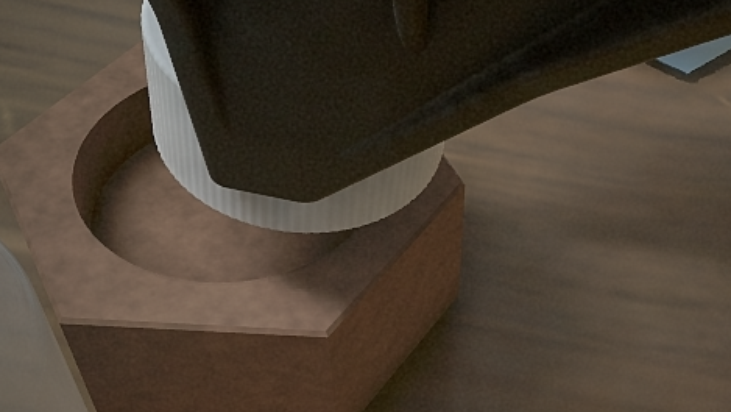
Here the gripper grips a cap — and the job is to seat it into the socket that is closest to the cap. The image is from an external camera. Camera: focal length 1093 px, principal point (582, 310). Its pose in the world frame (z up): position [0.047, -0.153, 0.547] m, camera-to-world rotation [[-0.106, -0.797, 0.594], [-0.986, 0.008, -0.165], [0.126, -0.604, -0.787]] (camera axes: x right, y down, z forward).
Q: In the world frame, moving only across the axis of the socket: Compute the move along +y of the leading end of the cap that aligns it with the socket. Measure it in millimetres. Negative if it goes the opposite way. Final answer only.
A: 11.1
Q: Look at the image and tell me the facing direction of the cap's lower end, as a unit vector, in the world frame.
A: [0.03, 0.09, -1.00]
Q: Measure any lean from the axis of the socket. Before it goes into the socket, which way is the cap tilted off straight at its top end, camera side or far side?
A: Camera side
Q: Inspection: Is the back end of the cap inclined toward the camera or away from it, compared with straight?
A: The back end is inclined 2° toward the camera.
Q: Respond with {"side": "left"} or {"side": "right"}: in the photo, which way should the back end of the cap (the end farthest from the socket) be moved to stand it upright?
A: {"side": "left"}
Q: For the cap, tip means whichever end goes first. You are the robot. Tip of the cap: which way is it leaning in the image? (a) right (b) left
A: b
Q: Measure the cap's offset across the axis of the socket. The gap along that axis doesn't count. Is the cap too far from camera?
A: No
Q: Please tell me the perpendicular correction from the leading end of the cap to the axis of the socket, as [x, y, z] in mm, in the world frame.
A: [5.7, 11.1, 0.0]
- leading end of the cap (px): (303, 125)
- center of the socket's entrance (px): (232, 166)
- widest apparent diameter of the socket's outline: 312 px
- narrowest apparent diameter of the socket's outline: 214 px
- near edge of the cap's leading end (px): (321, 233)
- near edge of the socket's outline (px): (245, 281)
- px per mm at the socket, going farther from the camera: 5.0
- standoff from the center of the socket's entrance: 13.6 mm
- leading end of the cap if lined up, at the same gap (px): (219, 93)
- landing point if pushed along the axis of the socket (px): (310, 195)
